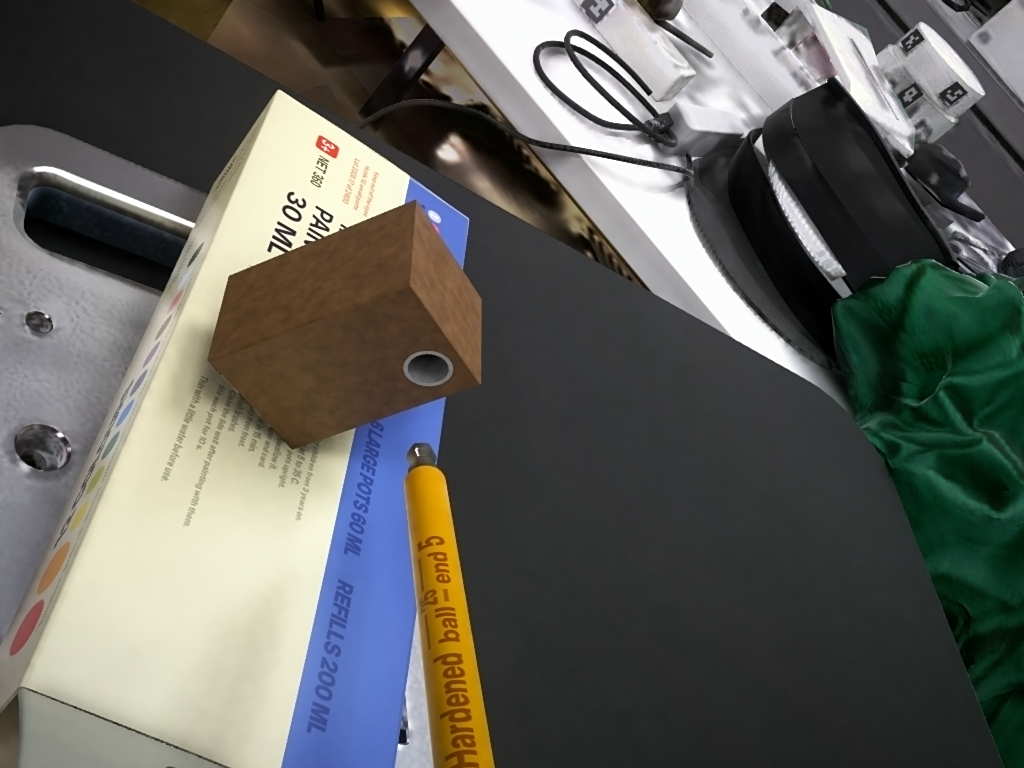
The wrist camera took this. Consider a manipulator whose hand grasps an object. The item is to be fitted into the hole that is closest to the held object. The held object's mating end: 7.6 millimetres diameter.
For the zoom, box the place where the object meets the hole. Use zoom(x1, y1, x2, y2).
zoom(280, 270, 600, 590)
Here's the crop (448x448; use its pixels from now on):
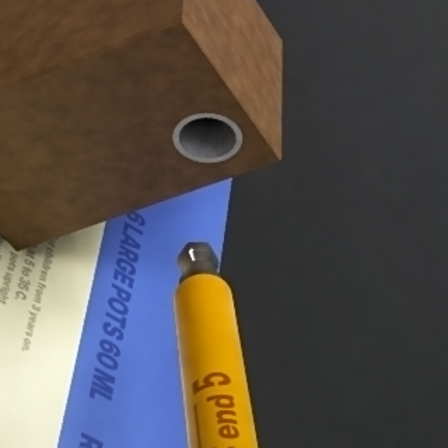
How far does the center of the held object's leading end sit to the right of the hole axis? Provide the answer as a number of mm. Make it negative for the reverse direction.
-1
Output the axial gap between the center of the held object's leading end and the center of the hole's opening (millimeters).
23 mm
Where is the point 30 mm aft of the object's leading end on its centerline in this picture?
(212, 376)
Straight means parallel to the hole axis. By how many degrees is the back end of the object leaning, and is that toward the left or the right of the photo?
5°, toward the right.
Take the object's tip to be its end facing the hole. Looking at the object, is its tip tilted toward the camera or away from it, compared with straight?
away
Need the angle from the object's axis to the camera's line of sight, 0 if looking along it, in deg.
30 degrees
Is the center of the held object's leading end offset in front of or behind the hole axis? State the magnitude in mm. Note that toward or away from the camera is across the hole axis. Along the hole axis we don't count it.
0 mm
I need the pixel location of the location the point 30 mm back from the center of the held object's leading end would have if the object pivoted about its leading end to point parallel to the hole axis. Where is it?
(186, 436)
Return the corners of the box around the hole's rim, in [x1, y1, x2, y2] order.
[178, 117, 236, 158]
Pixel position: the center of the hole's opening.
(207, 138)
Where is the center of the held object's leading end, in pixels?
(196, 253)
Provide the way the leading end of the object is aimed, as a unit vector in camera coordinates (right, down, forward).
[-0.14, -0.44, 0.89]
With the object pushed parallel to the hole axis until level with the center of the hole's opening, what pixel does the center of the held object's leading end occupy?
(203, 135)
